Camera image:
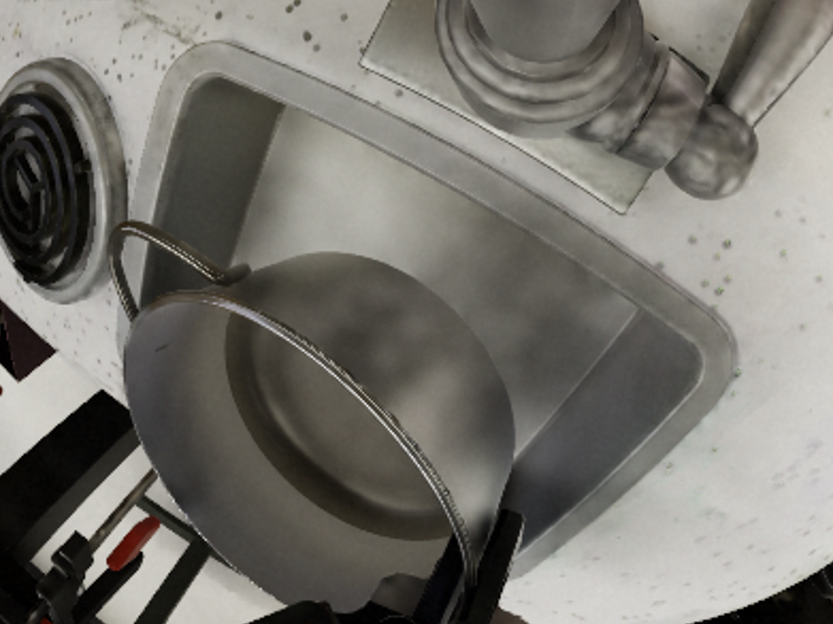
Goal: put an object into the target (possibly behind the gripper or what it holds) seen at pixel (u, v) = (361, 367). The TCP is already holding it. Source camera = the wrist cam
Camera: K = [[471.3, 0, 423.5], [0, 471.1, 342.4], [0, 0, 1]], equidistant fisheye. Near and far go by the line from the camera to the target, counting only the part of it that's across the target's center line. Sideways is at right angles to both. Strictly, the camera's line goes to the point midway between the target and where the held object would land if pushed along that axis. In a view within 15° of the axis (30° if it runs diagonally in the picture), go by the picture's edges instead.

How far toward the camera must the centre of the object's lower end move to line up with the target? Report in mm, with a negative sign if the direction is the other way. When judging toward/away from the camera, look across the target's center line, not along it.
0

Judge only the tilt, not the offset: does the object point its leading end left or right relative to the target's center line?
Right

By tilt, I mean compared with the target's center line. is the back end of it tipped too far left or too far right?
left

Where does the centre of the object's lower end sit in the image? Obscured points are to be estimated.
(367, 398)

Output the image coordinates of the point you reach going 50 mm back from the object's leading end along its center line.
(285, 480)

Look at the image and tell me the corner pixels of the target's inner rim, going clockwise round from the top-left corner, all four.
(194, 63), (718, 362), (492, 574), (132, 365)

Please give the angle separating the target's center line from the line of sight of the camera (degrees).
36.8 degrees

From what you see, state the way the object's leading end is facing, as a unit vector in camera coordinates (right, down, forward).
[0.42, -0.42, 0.80]

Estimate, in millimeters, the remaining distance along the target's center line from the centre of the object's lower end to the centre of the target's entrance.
14 mm

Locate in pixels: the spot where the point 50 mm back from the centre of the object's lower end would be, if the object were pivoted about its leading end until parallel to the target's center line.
(314, 490)

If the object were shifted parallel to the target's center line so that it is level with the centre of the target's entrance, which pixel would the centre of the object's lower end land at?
(379, 378)
